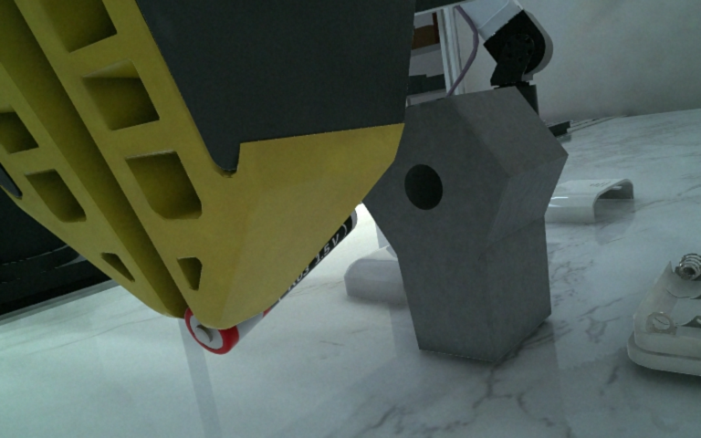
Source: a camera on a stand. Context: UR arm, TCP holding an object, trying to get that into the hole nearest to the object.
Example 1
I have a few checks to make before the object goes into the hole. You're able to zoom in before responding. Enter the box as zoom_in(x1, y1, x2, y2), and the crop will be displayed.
zoom_in(280, 120, 470, 310)
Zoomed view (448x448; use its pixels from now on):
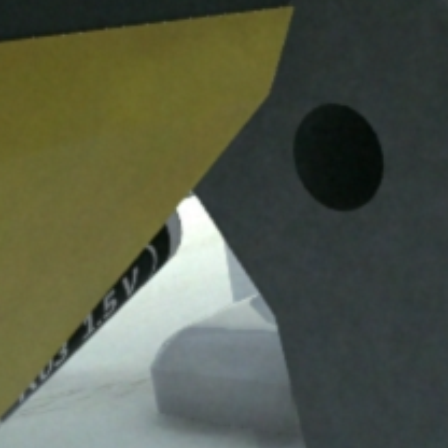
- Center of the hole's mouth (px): (337, 157)
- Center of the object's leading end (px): (139, 214)
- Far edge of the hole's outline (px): (296, 171)
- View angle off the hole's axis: 37.7°
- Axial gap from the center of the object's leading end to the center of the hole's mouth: 27.9 mm
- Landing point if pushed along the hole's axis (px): (313, 157)
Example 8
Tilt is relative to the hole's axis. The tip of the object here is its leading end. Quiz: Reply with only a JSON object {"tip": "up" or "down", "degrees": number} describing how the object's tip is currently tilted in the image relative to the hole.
{"tip": "up", "degrees": 16.3}
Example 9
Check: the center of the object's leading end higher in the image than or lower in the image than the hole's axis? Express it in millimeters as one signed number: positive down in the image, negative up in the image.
-0.9
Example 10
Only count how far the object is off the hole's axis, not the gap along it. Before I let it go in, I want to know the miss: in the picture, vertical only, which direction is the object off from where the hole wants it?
Up
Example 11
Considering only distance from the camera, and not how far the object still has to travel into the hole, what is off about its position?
It is too far from the camera
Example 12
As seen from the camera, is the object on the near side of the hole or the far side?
far
